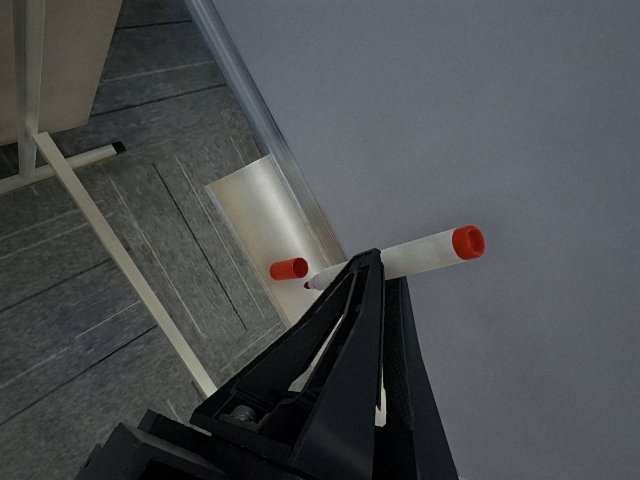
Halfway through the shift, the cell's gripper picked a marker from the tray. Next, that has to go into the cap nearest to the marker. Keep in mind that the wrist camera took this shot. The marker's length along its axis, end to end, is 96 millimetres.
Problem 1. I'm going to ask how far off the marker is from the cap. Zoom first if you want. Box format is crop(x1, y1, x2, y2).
crop(270, 240, 370, 340)
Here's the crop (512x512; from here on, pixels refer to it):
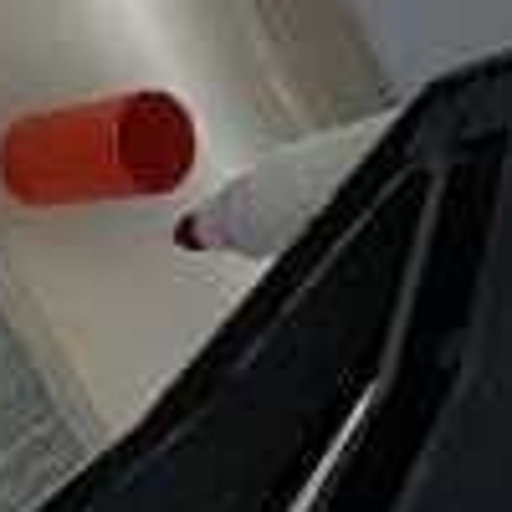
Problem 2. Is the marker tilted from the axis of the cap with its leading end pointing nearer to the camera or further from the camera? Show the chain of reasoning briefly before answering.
Leading end at [177, 236]
20 mm back along its center line: [295, 205]
If it were straight, that would be at [306, 226]
The difference has a component of 7.7 px nearer to the camera
At about 8.63 px/mm, that's 7.7 / 8.63 = 0.9 mm
Its rear end leans asin(0.9 / 20) = 3° that way, so its leading end points further from the camera
Final answer: Further
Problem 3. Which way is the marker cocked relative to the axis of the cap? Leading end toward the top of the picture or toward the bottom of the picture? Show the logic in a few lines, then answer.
Leading end at [177, 236]
20 mm back along its center line: [295, 205]
If it were straight, that would be at [306, 226]
The difference has a component of 22.7 px toward the top of the picture
At about 11.22 px/mm, that's 22.7 / 11.22 = 2.0 mm
Its rear end leans asin(2.0 / 20) = 6° that way, so its leading end points toward the bottom of the picture
Final answer: Down
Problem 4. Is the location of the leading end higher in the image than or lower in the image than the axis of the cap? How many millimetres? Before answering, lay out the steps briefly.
Leading end at [177, 236], cap at [155, 141]
Gap along the axis ≈ 1.1 mm
Pushed straight in, it lands at [171, 237]
Its miss has a component of 96.6 px toward the bottom of the picture
Scale that way ≈ 10.19 px/mm
Offset = 96.6 / 10.19 = 9.5 mm
Final answer: Lower, 9.5 mm
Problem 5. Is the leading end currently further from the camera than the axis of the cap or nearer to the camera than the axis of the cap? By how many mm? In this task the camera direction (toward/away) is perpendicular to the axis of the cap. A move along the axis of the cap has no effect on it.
Further, 0.7 mm
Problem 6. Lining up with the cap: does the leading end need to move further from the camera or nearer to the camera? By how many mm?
Nearer, 0.7 mm
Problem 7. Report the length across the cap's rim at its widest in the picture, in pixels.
91 px
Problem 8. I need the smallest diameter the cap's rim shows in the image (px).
74 px
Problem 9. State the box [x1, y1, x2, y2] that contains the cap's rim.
[117, 96, 192, 187]
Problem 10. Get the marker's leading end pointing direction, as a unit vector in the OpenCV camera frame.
[-0.56, 0.24, 0.79]
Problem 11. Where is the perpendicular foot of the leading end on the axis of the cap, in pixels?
[161, 140]
